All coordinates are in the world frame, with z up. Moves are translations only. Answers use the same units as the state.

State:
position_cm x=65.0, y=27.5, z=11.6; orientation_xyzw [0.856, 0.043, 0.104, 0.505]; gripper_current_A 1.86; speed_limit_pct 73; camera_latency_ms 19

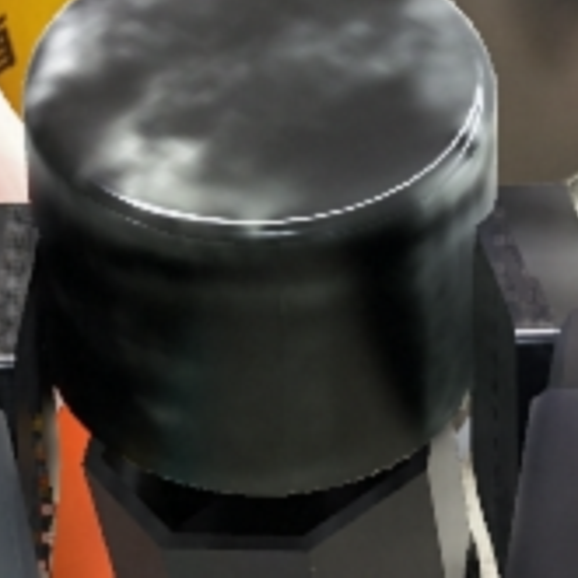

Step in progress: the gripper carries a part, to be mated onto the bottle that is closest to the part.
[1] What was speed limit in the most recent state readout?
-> 73%
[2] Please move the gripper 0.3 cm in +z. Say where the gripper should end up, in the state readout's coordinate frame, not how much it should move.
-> x=65.0, y=27.5, z=11.9
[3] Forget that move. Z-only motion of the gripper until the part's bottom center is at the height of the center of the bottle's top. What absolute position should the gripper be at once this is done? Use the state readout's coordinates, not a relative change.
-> x=65.0, y=27.5, z=10.7
